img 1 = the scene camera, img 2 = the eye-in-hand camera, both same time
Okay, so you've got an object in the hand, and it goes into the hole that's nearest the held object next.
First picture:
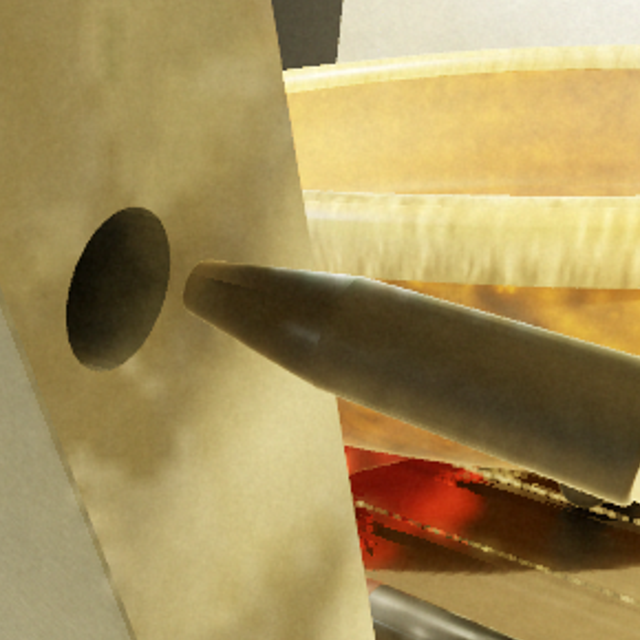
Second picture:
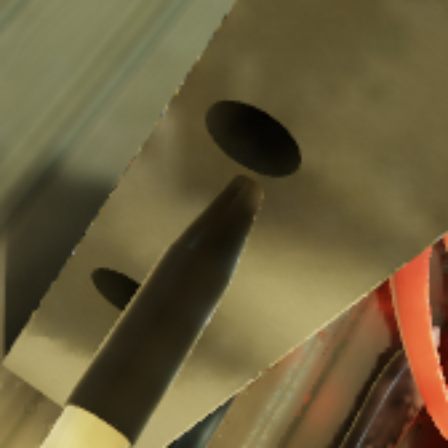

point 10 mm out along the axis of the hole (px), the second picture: [211, 199]
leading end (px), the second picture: [250, 183]
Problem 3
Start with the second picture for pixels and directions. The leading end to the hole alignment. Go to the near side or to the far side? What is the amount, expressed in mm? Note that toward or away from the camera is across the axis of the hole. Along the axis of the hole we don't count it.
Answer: near side, 0.4 mm
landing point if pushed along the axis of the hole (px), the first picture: [140, 270]
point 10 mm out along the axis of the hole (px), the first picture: [227, 320]
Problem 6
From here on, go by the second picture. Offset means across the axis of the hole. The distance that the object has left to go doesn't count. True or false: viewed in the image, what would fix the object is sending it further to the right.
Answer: False
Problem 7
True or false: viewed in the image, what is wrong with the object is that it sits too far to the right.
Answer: True
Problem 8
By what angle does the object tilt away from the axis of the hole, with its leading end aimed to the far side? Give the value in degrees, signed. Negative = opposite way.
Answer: -7.8
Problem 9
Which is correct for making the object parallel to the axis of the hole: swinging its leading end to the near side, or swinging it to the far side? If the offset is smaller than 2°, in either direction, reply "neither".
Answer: far side
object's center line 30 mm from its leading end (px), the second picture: [117, 395]
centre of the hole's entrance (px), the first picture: [119, 290]
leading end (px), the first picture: [194, 284]
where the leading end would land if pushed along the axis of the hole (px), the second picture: [270, 153]
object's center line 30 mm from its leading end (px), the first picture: [596, 420]
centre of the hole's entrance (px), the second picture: [252, 139]
